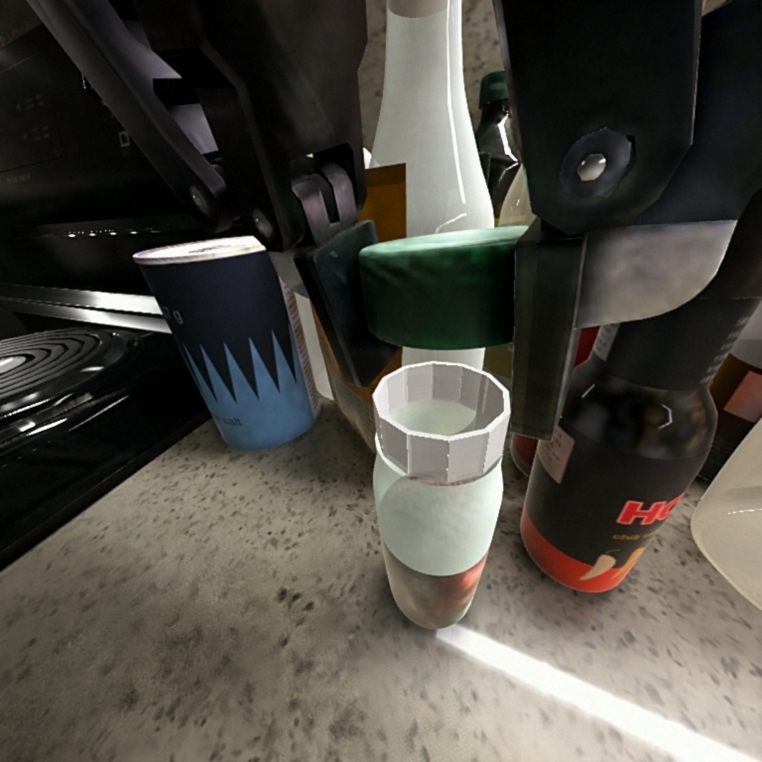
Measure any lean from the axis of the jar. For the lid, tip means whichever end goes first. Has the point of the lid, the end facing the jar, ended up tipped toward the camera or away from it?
Toward the camera
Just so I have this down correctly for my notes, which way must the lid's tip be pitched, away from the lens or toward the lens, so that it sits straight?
Away
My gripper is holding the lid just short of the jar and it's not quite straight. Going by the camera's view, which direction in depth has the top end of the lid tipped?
Away from the camera
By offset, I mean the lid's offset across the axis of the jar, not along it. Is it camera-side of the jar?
No.
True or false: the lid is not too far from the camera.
False
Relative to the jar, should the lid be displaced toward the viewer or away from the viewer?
Toward the viewer
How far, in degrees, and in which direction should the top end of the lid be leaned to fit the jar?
3.5° to the right
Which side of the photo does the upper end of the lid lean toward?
The left.
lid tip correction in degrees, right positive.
-3.5
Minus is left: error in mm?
2.4 mm
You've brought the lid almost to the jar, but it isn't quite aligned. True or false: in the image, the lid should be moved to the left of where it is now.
True
